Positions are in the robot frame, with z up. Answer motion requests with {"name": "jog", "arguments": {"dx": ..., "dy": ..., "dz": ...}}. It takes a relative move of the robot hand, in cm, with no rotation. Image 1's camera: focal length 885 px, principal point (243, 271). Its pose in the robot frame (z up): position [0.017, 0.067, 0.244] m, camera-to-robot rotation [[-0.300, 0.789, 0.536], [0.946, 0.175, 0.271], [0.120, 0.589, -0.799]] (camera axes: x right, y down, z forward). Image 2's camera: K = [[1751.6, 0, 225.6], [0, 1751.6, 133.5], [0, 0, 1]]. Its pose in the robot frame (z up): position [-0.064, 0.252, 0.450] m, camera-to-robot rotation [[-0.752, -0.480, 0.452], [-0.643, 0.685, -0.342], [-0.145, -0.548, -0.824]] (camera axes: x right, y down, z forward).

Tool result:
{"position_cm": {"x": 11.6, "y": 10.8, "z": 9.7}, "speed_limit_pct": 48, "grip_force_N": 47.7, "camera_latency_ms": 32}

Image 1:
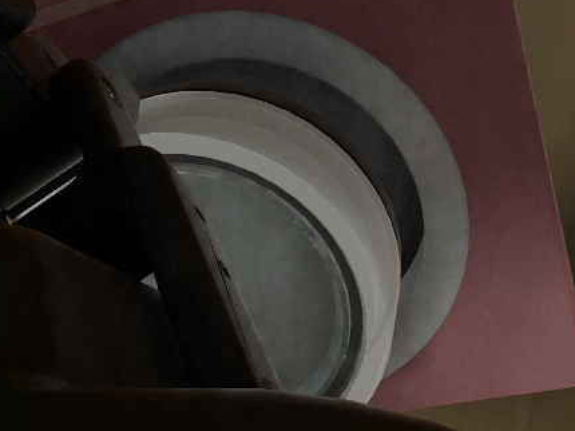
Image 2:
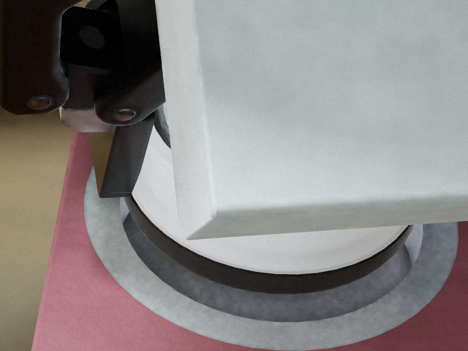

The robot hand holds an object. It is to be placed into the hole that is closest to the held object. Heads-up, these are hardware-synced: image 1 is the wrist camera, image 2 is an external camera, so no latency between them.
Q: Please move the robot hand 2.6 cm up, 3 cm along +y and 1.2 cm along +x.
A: {"name": "jog", "arguments": {"dx": 1.2, "dy": 3.0, "dz": 2.6}}
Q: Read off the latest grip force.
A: 47.7 N
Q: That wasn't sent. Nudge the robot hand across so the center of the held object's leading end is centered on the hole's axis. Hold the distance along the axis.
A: {"name": "jog", "arguments": {"dx": -0.3, "dy": 0.2, "dz": 0.1}}
